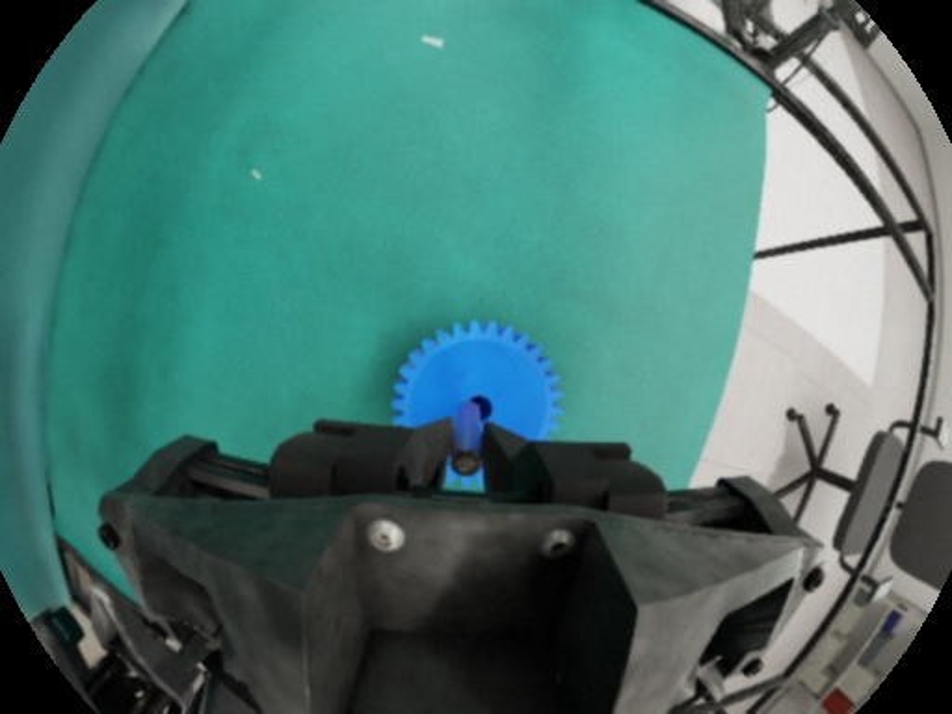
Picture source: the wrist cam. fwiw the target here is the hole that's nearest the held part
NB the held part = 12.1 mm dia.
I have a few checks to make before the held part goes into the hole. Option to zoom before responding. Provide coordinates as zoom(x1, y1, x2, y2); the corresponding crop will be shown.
zoom(380, 310, 570, 500)
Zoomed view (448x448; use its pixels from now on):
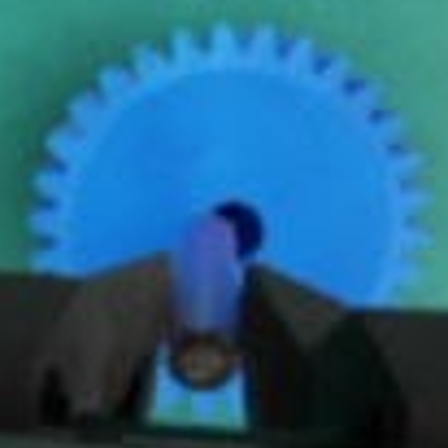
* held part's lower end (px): x=208, y=238
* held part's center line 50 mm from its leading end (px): x=202, y=351
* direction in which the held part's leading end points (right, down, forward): [0.00, -0.23, 0.97]
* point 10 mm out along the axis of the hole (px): x=235, y=242

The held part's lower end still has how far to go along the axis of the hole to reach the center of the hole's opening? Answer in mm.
Hard to tell from nearly end-on: roughly 9 to 30 mm. A look from the side would help.
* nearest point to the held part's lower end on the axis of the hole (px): x=237, y=247
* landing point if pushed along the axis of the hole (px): x=205, y=223
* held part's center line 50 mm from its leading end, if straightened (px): x=222, y=308

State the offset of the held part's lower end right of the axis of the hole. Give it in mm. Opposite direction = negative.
-6

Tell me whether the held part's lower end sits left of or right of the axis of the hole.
left

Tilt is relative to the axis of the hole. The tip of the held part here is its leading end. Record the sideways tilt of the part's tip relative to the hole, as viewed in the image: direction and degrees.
Right, 4°

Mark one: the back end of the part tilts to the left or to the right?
left

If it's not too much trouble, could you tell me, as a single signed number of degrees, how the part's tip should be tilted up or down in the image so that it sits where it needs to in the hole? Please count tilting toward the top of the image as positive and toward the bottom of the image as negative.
-9°

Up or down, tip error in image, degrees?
Up 9°
